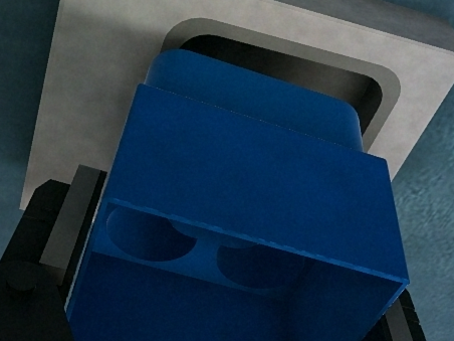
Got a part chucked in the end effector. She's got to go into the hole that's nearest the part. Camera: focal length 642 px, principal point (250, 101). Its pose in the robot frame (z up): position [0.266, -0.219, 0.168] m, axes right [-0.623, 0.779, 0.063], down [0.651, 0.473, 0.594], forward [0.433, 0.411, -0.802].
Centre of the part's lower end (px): (230, 153)
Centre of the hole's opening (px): (256, 139)
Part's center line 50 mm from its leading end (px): (216, 300)
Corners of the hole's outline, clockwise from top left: (185, 27), (393, 82), (311, 225), (131, 190)
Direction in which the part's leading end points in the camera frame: [0.04, -0.60, 0.80]
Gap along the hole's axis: 6.4 mm
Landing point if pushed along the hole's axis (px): (229, 139)
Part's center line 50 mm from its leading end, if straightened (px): (239, 299)
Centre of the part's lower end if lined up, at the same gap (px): (257, 153)
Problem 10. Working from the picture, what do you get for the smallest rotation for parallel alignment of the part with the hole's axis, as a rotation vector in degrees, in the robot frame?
[-4, -4, 0]
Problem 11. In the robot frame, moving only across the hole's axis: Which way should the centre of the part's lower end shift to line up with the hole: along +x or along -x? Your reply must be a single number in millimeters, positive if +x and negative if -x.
-4.6
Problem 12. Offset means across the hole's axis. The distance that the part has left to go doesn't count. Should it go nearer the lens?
No
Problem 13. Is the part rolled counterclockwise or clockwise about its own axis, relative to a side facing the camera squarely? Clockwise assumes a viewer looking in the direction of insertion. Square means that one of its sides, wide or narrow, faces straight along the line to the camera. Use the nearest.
Clockwise
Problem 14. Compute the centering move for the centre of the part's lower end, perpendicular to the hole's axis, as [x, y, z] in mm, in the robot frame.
[-4.6, 6.3, 0.0]
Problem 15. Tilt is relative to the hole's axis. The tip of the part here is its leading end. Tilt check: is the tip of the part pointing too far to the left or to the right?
right
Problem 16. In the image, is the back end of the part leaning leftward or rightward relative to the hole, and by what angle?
Leftward, 6°
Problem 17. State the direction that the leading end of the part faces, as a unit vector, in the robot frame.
[-0.07, 0.08, -0.99]
